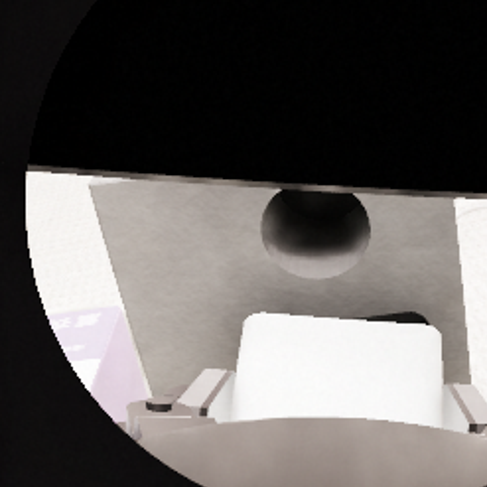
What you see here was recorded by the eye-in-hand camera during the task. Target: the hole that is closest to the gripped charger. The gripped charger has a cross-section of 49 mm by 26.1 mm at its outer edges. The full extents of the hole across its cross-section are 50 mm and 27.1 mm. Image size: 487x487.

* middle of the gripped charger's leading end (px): (340, 346)
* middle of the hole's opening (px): (339, 363)
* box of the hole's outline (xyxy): [238, 308, 437, 410]
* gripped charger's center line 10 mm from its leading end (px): (338, 380)
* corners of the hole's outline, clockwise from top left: (238, 331), (428, 308), (437, 391), (258, 410)
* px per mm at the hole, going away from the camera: 3.0
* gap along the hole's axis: 6 mm
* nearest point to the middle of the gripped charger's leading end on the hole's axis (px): (339, 376)
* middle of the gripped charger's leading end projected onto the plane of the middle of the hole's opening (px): (341, 333)
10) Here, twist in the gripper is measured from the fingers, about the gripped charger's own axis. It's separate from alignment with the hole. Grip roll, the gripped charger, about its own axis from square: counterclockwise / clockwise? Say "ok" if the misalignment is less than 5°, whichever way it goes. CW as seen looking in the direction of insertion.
ok
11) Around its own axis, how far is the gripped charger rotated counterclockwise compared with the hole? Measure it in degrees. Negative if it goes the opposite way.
-13
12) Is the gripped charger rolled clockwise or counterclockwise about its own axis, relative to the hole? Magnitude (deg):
13° clockwise
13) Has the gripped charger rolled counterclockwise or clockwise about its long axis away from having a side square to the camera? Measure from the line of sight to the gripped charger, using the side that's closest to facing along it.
clockwise
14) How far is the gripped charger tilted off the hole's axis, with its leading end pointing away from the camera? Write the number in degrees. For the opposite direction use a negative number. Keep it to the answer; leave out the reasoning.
-24
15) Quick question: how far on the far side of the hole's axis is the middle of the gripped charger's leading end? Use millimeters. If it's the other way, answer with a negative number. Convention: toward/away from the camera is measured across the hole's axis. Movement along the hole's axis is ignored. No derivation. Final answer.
-10
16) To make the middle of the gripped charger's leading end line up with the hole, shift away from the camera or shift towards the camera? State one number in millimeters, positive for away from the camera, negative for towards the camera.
10
